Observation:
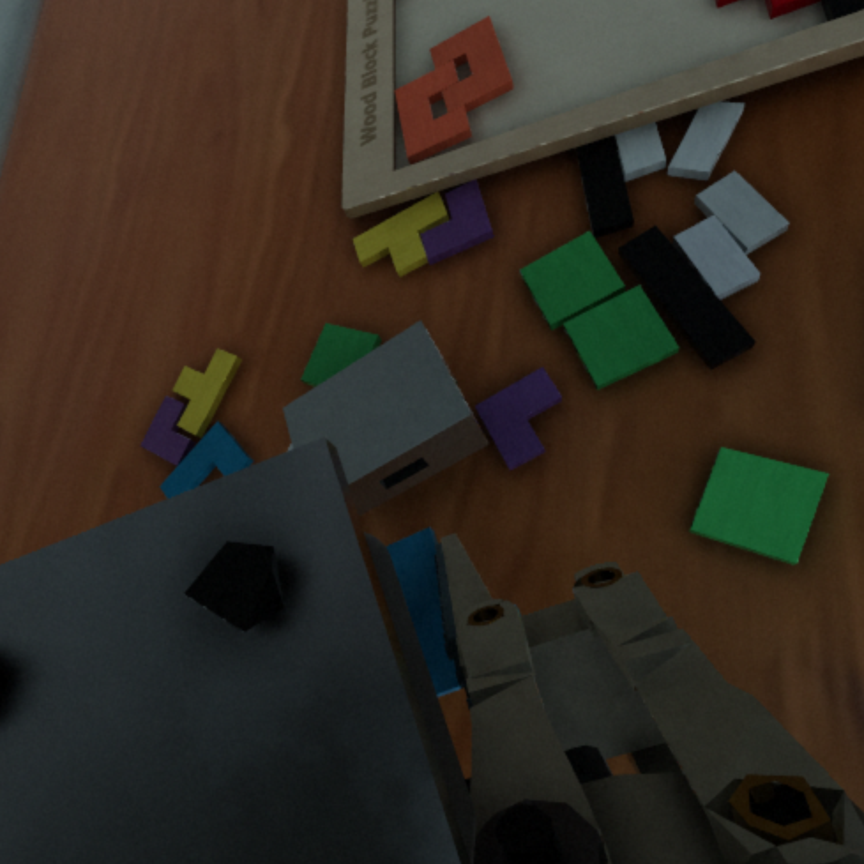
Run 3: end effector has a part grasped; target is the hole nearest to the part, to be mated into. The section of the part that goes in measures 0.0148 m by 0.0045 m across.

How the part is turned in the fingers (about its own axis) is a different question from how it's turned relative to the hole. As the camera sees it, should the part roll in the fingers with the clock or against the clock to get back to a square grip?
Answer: with the clock
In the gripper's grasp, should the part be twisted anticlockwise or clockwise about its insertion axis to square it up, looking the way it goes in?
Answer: Clockwise
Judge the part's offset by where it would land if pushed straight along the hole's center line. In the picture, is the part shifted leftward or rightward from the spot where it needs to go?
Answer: It's shifted leftward.
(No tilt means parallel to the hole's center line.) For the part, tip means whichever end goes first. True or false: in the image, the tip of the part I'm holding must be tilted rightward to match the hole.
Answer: False
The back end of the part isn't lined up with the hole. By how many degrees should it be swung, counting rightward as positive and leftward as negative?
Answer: +4°
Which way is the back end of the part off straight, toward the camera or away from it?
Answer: Away from the camera, by 3°.
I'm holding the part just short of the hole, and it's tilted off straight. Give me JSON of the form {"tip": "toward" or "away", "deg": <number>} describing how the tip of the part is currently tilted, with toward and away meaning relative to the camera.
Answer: {"tip": "toward", "deg": 3}
